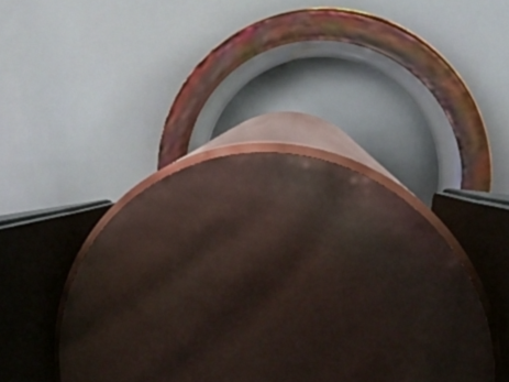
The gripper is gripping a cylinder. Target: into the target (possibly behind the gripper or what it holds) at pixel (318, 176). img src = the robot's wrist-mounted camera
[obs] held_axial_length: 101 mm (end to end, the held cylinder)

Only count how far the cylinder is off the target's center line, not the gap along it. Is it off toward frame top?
No
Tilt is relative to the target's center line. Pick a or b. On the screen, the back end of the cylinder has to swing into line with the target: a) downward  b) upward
b
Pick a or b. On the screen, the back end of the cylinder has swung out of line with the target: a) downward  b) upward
a
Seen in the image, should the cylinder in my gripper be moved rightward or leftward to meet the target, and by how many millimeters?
Rightward, 8.0 mm
